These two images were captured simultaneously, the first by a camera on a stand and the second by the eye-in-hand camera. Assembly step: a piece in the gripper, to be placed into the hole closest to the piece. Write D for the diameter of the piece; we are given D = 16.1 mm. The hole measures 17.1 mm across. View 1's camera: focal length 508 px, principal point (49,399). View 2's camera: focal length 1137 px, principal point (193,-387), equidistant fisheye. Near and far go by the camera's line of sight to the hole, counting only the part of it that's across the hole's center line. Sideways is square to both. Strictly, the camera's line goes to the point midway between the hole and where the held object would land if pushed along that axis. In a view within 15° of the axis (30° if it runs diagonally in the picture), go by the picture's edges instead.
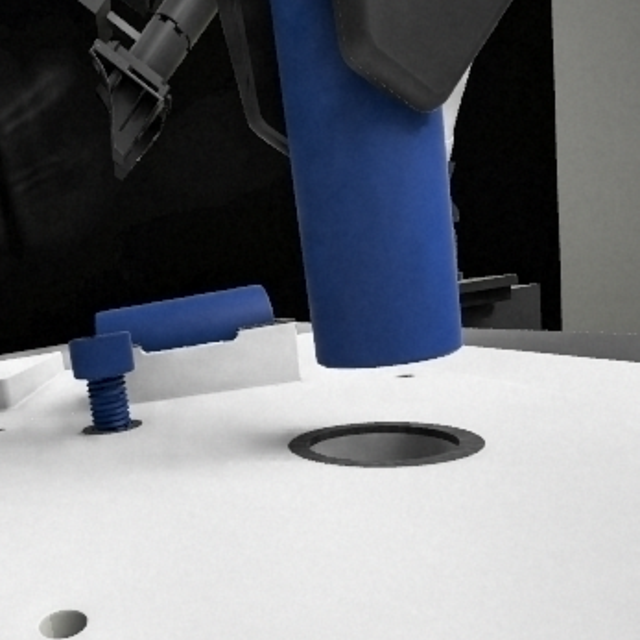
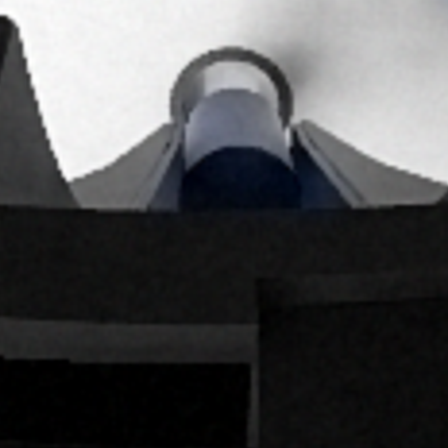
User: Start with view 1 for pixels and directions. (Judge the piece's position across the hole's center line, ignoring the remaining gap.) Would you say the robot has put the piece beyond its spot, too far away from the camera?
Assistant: Yes
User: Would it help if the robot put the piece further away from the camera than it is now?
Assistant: No
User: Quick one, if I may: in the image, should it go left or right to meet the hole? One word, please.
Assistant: left
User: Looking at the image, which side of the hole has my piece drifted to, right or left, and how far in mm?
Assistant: Right, 1.6 mm
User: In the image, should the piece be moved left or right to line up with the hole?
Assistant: Left
